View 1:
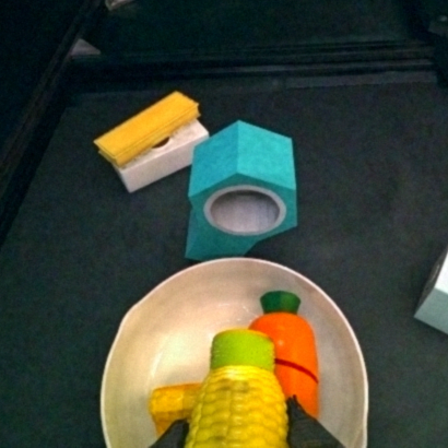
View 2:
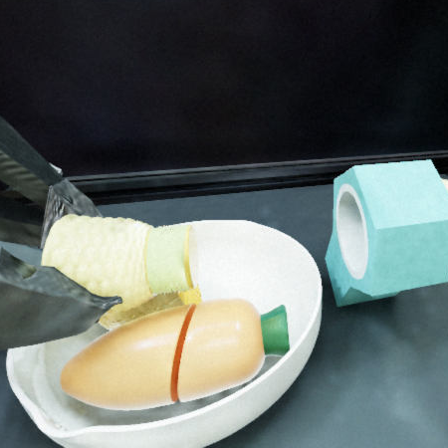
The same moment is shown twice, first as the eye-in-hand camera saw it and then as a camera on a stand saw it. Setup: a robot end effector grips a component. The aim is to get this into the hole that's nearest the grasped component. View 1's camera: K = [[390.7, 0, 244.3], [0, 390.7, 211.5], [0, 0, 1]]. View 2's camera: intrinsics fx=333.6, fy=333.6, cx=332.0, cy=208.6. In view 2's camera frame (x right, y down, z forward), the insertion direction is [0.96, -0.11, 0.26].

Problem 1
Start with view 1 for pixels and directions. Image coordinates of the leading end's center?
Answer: [242, 340]

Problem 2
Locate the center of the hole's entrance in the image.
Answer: [244, 212]

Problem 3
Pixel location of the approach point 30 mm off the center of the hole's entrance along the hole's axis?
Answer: [244, 264]

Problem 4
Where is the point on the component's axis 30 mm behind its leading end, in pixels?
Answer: [240, 422]

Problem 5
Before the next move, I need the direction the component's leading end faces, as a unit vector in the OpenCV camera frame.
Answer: [0.03, -0.78, 0.63]

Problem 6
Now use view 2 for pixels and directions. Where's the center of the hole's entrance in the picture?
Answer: [350, 231]

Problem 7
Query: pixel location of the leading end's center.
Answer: [194, 256]

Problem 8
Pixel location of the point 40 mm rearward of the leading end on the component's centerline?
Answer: [74, 269]

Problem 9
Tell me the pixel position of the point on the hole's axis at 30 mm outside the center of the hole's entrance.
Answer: [281, 240]

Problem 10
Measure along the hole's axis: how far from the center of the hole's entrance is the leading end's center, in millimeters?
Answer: 63.8 mm

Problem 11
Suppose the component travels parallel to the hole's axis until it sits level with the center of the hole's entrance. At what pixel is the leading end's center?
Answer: [349, 235]

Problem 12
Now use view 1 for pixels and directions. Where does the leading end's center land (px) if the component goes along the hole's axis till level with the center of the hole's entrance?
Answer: [244, 215]

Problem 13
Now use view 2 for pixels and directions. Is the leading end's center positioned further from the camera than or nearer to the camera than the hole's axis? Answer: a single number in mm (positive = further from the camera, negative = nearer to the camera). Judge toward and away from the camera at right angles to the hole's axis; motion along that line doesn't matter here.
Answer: 1.8

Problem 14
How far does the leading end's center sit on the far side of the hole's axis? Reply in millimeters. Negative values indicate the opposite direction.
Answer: 1.8

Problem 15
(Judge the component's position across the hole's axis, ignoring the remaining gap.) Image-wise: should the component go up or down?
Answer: Up

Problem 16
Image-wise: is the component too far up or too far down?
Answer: Too far down

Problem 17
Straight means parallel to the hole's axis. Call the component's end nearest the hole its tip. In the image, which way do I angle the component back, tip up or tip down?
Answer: Tip up

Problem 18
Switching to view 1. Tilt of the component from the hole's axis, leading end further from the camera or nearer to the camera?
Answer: further
